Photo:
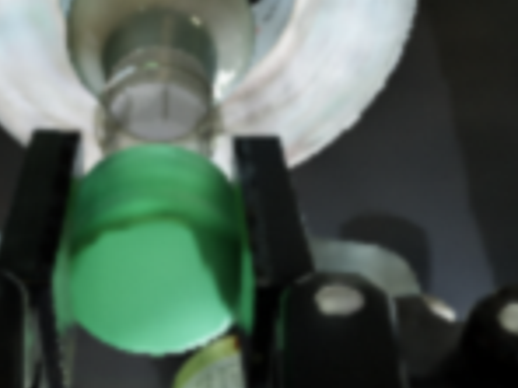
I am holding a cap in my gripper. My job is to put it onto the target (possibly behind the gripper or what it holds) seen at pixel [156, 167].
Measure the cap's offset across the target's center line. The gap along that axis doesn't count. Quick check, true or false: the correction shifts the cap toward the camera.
False

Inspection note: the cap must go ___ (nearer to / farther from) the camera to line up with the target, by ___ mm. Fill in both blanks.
Farther from, 5.8 mm
